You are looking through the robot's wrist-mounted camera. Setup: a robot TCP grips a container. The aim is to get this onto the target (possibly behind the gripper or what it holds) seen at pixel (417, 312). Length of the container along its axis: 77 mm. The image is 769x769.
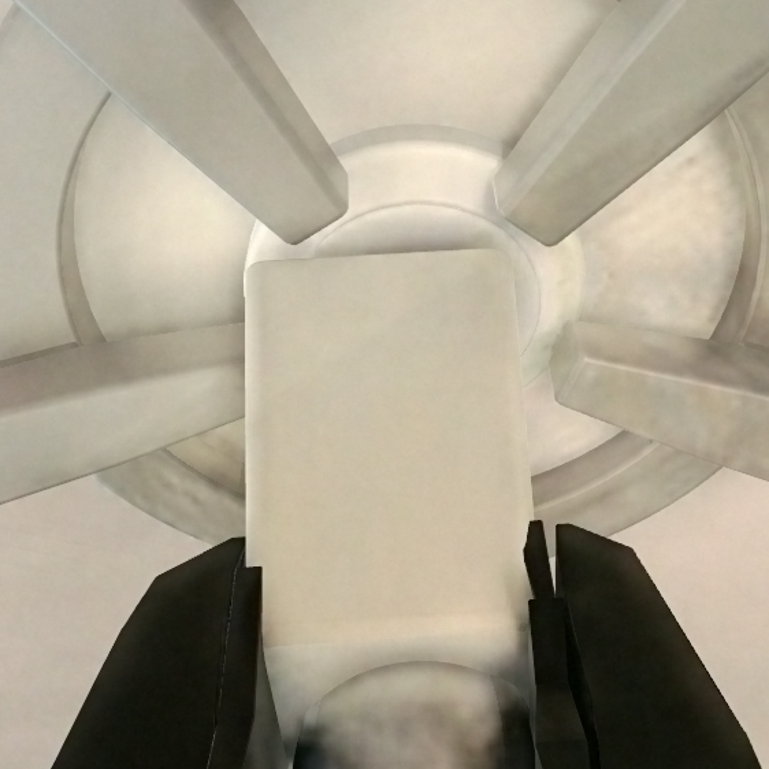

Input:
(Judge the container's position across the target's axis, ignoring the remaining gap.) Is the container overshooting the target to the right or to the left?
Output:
left
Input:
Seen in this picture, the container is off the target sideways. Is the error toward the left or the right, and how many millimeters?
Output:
Toward the left, 4.8 mm
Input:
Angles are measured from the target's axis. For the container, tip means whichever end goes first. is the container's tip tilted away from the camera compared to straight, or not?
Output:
no
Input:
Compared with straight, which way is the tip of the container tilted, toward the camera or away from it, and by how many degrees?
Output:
Toward the camera, 4°
